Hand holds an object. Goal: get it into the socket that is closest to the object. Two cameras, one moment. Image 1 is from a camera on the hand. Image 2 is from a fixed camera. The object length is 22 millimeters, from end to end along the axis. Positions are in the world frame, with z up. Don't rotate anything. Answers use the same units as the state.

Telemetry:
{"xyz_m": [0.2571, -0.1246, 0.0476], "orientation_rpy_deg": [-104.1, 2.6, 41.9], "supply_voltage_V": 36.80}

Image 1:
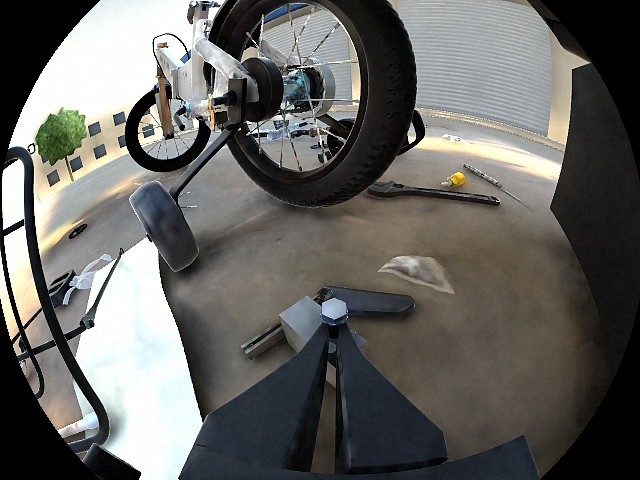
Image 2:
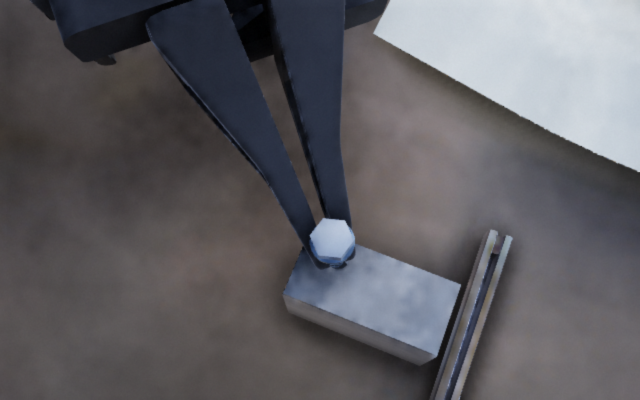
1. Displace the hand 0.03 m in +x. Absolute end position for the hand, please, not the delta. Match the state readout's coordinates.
[0.2871, -0.1246, 0.0476]
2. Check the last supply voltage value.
36.80 V
